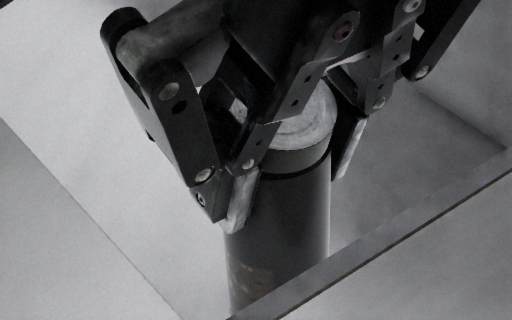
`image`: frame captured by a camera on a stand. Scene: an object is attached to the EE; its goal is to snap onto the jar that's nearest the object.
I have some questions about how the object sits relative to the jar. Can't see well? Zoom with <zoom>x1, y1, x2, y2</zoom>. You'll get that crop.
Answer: <zoom>150, 30, 370, 250</zoom>
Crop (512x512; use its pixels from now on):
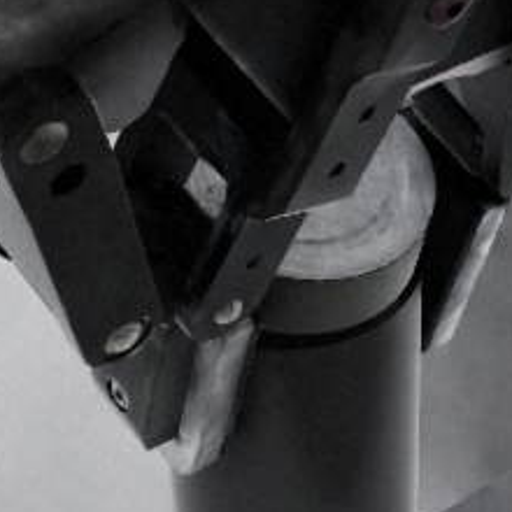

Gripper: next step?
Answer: Tilt the object's back end 11.3° left and 9.6° away from the camera, pivoting on its leading end. Then push it straight on.

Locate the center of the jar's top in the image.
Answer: (285, 259)

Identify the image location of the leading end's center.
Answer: (282, 225)

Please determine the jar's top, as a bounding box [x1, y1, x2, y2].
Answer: [151, 177, 420, 349]

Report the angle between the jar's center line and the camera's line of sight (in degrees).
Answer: 50.3°

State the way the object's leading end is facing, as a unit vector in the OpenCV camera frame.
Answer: [-0.16, 0.63, 0.76]

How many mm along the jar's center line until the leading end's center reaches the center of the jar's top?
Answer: 6.5 mm

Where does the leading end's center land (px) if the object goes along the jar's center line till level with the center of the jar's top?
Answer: (283, 260)
